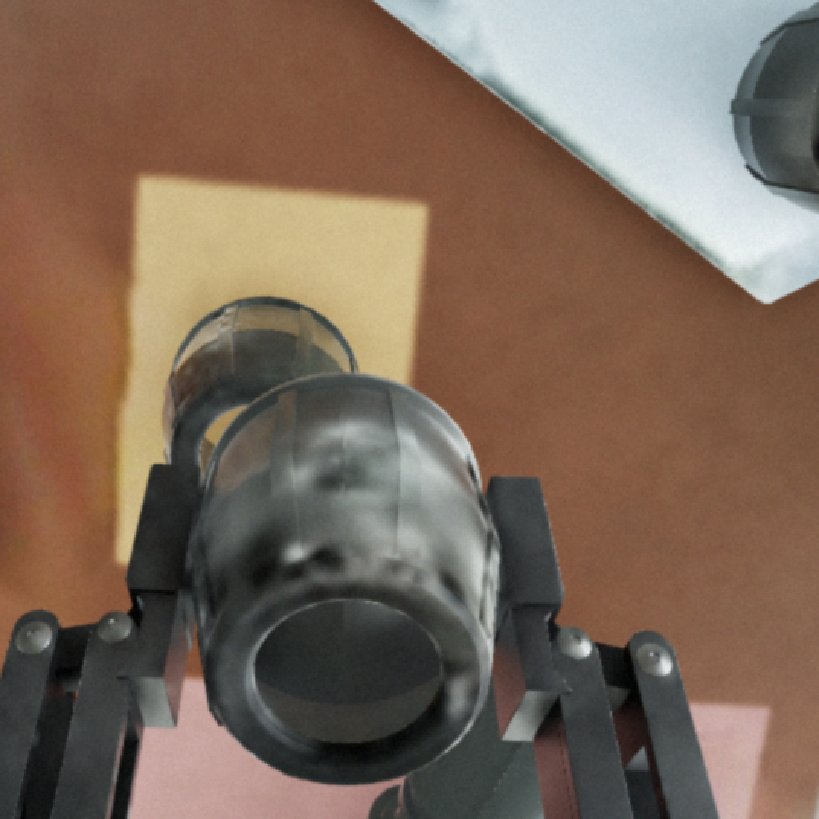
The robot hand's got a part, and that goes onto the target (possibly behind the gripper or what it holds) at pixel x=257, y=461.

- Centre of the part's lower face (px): [341, 500]
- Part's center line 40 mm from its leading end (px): [346, 653]
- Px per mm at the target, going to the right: 5.1
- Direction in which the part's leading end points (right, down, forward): [0.01, -0.38, 0.92]
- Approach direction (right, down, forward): [-0.02, -0.34, 0.94]
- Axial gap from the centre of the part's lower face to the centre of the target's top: 23.6 mm
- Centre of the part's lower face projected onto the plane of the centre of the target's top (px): [336, 447]
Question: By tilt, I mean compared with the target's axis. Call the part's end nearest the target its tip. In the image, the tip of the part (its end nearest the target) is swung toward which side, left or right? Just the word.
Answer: right
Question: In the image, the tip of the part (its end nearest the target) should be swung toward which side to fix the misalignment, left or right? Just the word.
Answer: left
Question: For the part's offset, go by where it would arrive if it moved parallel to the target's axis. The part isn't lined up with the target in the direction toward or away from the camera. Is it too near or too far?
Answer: Too near
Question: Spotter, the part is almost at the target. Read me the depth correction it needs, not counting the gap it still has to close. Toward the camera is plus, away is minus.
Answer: -3.2 mm
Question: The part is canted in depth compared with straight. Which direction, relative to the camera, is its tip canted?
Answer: Toward the camera
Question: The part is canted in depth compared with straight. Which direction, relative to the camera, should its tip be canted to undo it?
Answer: Away from the camera
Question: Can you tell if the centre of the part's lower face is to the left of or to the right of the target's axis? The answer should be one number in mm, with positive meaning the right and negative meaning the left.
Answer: 15.5
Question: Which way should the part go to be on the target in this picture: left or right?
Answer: left
